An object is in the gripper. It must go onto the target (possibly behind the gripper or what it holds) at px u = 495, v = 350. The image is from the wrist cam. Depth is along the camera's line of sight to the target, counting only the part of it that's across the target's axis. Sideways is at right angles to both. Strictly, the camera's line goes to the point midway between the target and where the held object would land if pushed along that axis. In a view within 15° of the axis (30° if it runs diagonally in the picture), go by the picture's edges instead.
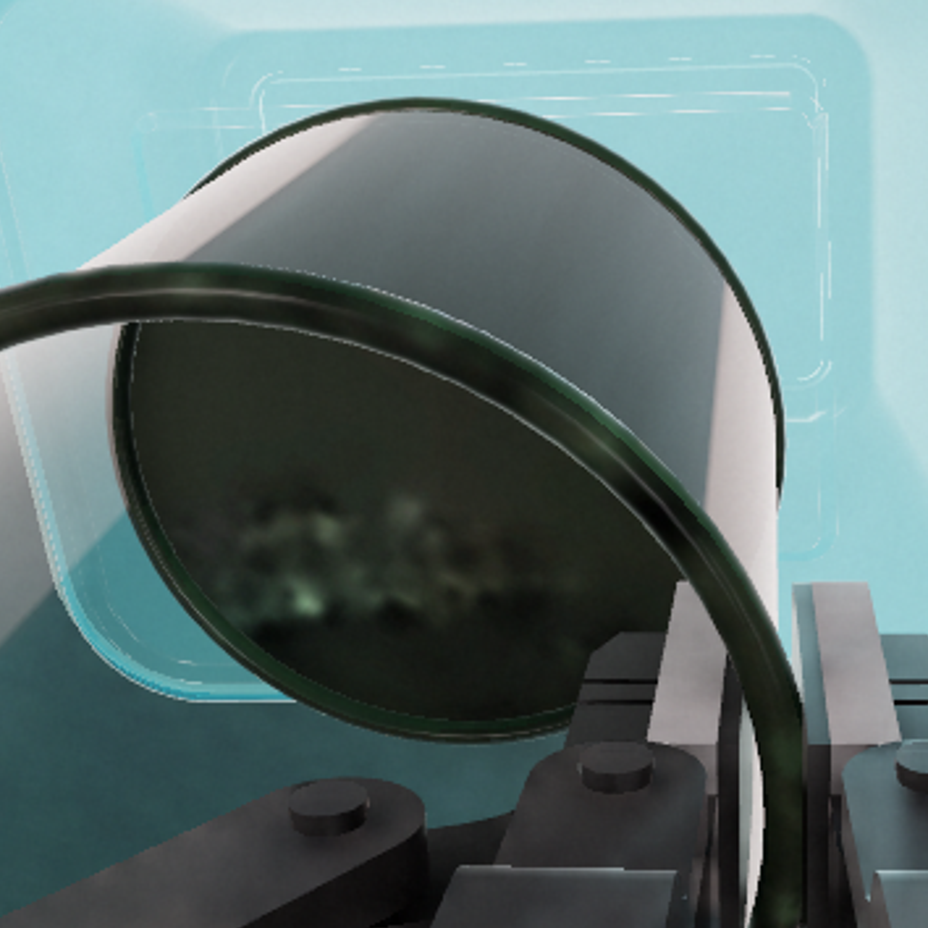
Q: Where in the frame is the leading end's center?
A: (450, 438)
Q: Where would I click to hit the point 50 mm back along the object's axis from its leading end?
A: (364, 600)
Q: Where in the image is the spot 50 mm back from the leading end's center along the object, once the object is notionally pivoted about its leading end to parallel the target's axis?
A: (350, 627)
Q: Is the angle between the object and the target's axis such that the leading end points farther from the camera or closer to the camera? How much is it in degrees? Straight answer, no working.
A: farther, 4.1 degrees
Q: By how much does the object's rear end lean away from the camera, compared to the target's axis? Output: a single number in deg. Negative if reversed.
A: -4.1
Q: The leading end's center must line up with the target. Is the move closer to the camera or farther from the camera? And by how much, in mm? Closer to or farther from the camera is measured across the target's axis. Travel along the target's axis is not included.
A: closer, 4.5 mm
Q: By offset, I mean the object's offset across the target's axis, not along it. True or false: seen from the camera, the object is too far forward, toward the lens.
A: False
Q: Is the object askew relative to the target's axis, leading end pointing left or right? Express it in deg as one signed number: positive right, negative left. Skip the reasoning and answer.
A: 0.0
